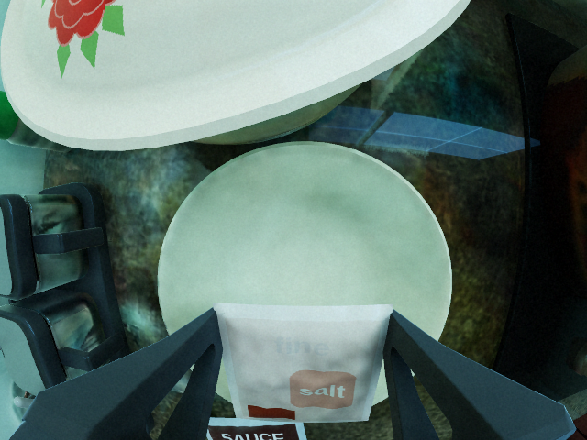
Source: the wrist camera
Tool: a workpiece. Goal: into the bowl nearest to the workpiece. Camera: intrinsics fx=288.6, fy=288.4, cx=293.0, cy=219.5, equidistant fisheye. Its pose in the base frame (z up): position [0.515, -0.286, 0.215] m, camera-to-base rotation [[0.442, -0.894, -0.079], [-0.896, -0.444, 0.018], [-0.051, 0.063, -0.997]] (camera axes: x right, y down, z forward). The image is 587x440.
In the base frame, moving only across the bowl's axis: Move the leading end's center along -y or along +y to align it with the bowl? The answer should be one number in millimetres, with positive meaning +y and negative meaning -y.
8.9

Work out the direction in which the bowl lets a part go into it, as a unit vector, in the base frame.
[0.00, 0.00, -1.00]

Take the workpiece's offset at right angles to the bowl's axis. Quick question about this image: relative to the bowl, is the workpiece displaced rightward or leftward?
It's displaced rightward.

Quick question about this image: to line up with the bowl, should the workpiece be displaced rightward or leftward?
It should be displaced leftward.

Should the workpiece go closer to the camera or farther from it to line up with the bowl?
Closer

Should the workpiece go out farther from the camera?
No

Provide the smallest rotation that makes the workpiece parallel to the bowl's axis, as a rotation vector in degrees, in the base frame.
[-5, 11, 0]

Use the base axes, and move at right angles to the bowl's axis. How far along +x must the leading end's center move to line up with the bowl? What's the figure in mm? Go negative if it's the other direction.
17.4

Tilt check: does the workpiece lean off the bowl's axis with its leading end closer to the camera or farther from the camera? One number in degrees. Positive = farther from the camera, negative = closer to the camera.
-12

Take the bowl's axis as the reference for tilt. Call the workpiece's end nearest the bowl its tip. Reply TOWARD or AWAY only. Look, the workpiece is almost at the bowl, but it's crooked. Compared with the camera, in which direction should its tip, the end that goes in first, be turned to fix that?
AWAY

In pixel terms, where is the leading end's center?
(302, 375)

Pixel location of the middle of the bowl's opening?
(303, 305)

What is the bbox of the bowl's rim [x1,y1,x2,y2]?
[161, 147, 447, 419]

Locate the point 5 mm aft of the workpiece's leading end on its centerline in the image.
(301, 384)

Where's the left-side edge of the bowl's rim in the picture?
(161, 292)

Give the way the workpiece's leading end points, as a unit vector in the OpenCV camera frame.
[0.05, -0.27, 0.96]

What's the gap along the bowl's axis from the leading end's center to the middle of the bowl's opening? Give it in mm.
33.8 mm

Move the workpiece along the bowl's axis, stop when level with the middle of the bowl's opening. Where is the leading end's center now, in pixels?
(303, 339)
